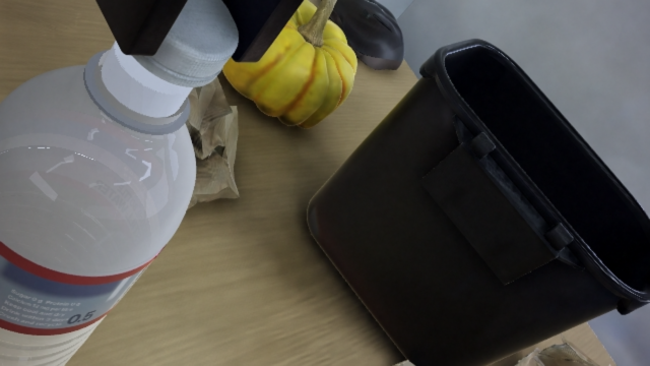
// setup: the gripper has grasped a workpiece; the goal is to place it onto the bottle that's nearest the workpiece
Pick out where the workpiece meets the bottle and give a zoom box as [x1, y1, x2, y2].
[60, 0, 260, 200]
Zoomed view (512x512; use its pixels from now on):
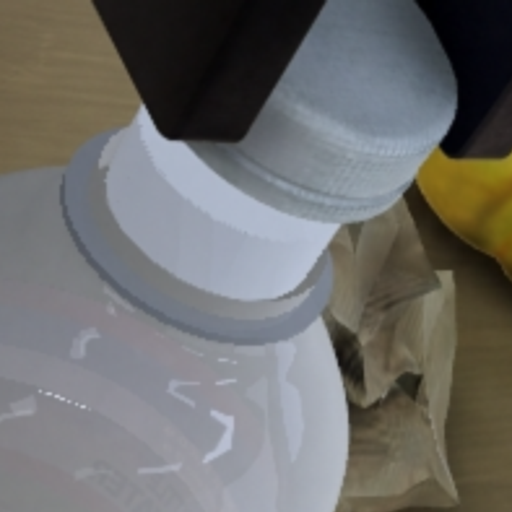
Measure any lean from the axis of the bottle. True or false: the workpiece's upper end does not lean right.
false
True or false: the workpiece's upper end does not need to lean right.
true
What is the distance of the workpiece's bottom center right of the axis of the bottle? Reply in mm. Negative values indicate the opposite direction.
0
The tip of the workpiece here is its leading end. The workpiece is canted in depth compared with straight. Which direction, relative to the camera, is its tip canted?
Away from the camera
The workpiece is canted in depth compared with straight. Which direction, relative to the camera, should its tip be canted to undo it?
Toward the camera
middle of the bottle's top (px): [248, 158]
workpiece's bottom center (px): [282, 106]
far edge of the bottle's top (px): [280, 104]
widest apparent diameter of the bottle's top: 232 px
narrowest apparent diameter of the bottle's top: 130 px
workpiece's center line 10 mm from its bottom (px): [332, 39]
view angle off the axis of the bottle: 53°
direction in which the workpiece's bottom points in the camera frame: [-0.63, 0.48, 0.61]
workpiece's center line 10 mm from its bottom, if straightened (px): [328, 31]
